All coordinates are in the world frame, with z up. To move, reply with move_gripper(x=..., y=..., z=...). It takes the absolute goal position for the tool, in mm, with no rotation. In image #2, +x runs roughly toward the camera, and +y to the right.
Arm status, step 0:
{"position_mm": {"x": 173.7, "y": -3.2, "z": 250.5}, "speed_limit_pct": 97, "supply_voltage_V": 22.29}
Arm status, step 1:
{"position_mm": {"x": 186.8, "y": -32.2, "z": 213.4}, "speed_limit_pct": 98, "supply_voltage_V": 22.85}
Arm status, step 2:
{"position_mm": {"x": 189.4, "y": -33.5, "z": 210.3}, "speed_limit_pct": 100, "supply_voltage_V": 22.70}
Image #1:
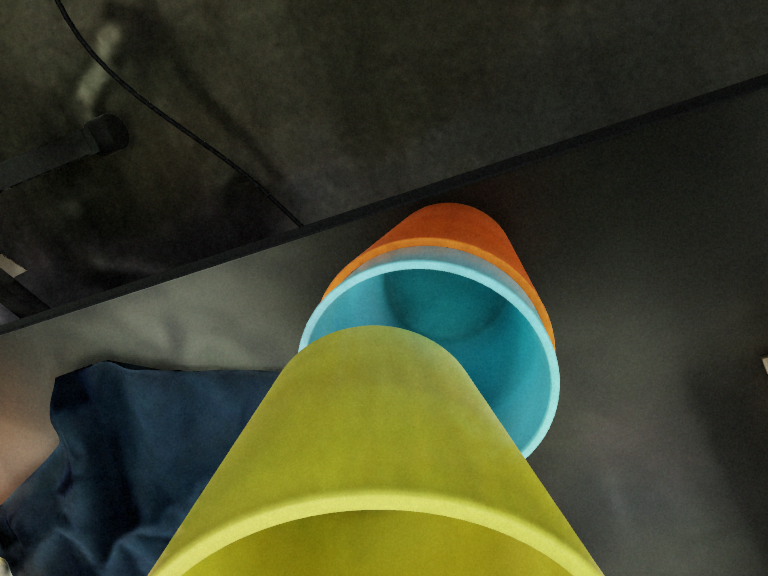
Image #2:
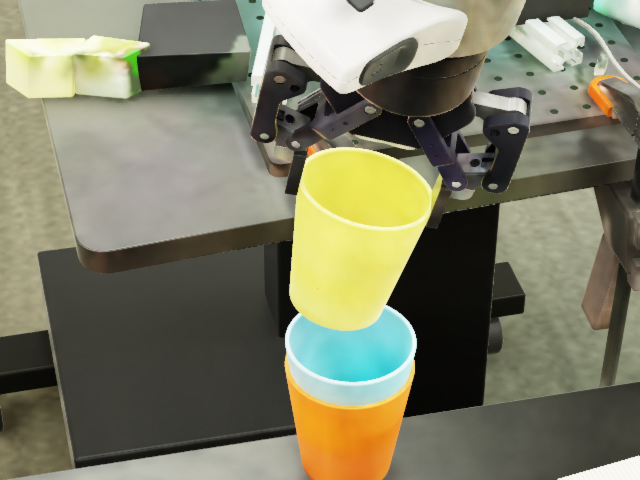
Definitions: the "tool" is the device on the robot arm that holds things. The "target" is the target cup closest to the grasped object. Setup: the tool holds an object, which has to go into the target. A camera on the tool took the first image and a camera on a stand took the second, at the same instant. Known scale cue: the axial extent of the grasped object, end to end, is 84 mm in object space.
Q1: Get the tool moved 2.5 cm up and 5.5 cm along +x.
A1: move_gripper(x=244.4, y=-33.5, z=235.3)

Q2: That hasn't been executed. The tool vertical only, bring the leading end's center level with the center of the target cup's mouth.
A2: move_gripper(x=189.4, y=-33.5, z=184.9)

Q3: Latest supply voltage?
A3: 22.70 V
